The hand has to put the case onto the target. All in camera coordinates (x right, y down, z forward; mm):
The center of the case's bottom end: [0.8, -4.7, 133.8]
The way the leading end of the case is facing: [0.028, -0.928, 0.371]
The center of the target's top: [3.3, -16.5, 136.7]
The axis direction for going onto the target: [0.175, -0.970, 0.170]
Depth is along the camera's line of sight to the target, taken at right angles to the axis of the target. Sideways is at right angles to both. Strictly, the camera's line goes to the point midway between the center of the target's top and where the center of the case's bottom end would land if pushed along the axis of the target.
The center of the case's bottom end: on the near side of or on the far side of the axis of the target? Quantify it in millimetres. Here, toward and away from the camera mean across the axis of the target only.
1 mm to the near side

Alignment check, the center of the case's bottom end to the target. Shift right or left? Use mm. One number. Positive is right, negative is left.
0

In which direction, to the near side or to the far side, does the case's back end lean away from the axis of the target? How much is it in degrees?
12° to the near side

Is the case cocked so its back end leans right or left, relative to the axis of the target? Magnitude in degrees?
8° right
